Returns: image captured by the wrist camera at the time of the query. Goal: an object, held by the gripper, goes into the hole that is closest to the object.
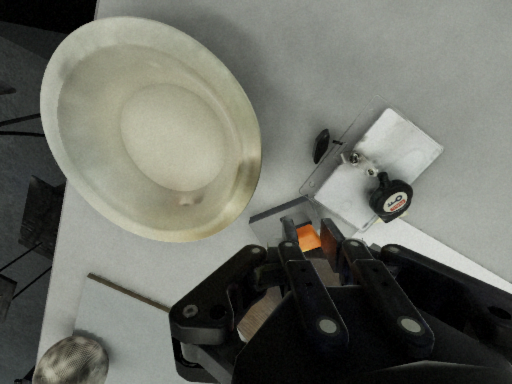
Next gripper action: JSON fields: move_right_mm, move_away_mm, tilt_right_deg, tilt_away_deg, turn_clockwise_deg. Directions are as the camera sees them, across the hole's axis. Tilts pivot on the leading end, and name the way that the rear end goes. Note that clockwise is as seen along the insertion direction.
{"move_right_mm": -5.2, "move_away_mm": 0.5, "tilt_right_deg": -2, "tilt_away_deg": -1, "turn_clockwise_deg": 0}
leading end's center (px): [303, 234]
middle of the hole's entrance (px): [295, 221]
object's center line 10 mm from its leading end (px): [304, 242]
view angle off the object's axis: 37.5°
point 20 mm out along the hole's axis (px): [296, 235]
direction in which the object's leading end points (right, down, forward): [0.09, -0.45, 0.89]
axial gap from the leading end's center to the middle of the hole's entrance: 20 mm
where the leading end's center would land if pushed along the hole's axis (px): [301, 220]
